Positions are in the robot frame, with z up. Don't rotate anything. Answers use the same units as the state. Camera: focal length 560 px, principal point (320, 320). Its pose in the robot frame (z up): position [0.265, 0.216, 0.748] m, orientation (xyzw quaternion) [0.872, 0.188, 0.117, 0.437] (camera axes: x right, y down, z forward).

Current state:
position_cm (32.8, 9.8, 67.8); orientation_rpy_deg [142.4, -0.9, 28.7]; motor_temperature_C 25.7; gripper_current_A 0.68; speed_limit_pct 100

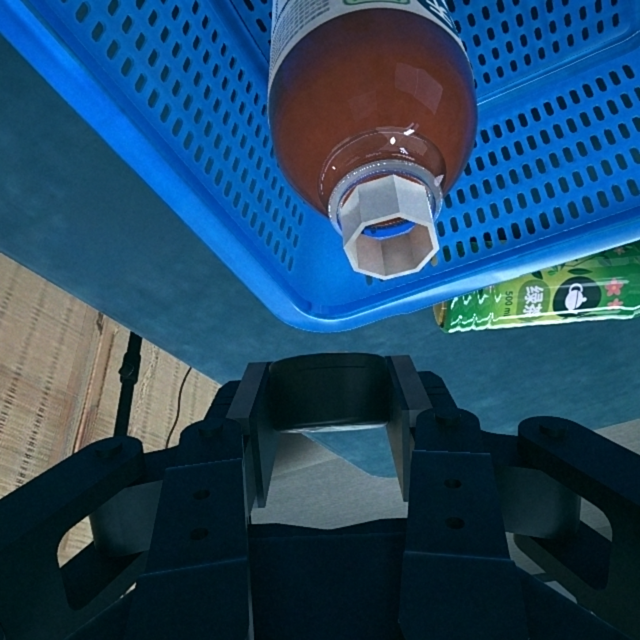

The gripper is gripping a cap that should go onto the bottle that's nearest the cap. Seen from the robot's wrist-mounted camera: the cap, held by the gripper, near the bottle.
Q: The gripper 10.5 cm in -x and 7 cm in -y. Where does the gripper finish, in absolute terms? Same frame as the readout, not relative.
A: (22.3, 2.8, 67.8)
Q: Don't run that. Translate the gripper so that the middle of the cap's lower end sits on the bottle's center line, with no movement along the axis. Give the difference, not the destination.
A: (0.9, 2.3, 0.0)
